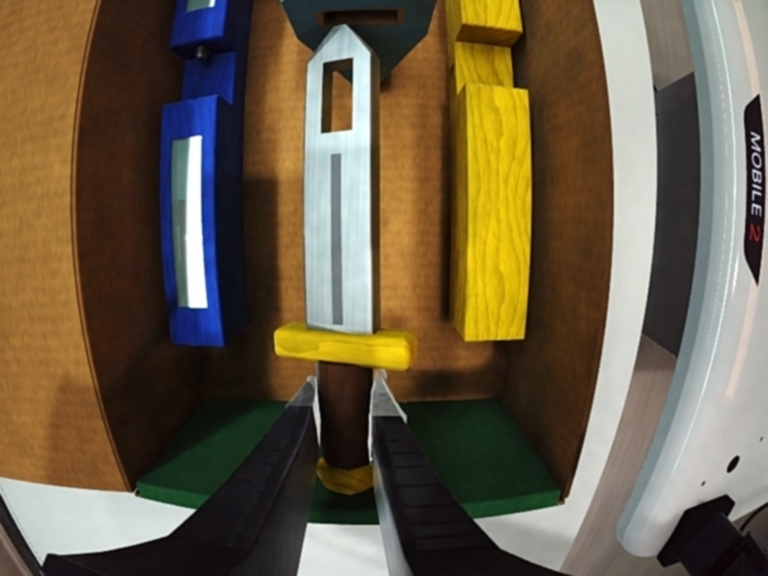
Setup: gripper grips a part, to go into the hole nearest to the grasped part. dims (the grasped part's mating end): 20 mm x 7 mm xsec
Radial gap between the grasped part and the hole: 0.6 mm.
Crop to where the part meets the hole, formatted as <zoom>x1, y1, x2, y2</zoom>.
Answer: <zoom>170, 0, 520, 350</zoom>
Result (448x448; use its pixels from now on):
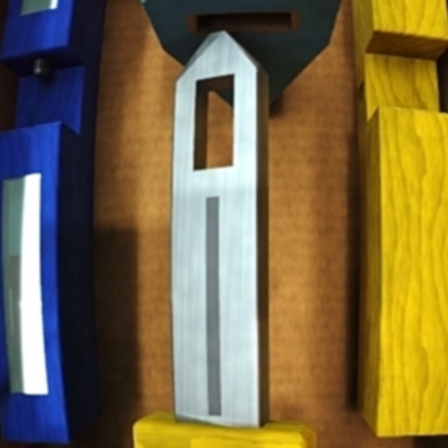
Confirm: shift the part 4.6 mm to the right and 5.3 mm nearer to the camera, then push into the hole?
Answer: Not yet. Turn the part 17° clockwise, as seen from its back end. Then make that move, and guide it straight in.
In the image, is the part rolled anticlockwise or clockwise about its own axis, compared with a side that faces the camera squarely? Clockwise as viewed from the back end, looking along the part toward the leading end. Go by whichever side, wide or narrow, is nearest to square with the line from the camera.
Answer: anticlockwise
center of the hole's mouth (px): [243, 22]
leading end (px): [222, 36]
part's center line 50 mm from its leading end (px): [219, 246]
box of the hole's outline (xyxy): [192, 12, 293, 33]
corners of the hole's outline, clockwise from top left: [192, 15], [293, 12], [291, 30], [197, 33]
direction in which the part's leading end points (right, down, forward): [0.00, -0.99, -0.14]
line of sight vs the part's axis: 59°
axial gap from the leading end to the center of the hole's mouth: 0.9 mm
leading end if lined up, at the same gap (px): [243, 25]
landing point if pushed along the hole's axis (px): [222, 33]
